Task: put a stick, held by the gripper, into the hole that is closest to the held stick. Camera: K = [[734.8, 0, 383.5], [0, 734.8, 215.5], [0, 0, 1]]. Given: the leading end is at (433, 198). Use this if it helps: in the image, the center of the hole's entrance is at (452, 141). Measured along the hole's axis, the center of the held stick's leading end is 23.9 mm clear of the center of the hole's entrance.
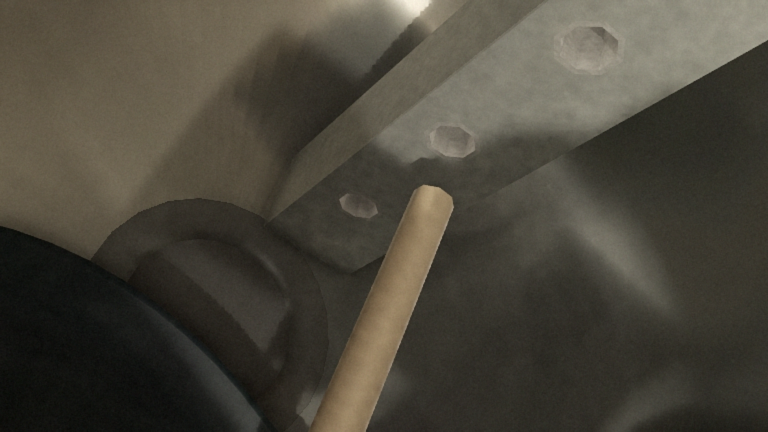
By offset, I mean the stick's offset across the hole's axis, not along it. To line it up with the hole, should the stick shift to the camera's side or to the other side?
the other side

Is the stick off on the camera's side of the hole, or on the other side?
the camera's side

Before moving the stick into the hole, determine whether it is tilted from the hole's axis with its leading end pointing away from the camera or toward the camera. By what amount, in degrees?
Toward, 1 degree

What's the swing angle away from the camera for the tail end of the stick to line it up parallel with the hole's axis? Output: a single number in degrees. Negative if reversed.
-1

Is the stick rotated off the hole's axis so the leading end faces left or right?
Right

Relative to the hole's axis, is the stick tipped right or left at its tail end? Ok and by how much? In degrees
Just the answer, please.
Left, 5 degrees
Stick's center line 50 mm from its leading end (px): (361, 372)
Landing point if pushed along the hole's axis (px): (453, 130)
